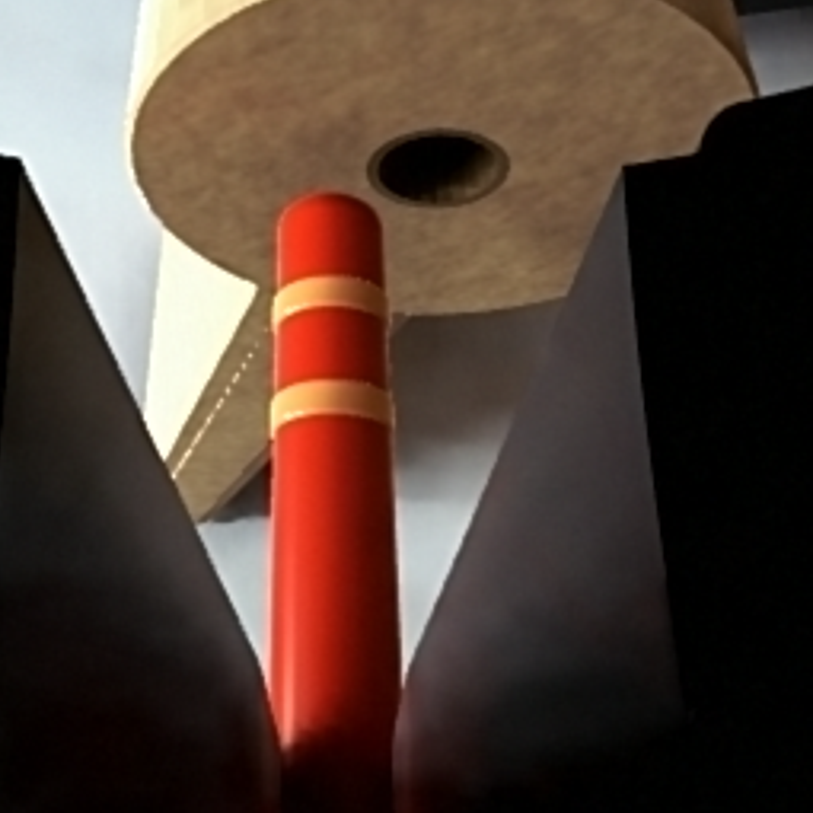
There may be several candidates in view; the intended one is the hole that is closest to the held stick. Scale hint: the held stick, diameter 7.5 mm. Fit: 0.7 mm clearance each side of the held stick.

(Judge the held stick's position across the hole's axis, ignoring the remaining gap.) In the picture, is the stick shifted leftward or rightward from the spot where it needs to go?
It's shifted leftward.
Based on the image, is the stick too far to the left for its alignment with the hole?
Yes
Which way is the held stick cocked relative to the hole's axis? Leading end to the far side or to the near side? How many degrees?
0.9° to the near side
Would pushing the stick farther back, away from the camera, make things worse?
No
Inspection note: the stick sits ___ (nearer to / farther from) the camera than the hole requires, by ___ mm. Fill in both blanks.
Nearer to, 4 mm
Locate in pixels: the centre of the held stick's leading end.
(330,211)
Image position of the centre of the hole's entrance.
(437,170)
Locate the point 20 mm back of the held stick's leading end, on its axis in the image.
(334,510)
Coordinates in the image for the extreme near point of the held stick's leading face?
(327,183)
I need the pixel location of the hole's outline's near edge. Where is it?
(438,135)
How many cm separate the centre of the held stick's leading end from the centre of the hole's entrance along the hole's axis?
0.6 cm
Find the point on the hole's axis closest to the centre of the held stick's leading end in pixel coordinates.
(442,238)
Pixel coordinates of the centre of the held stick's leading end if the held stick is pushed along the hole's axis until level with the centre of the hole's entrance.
(330,142)
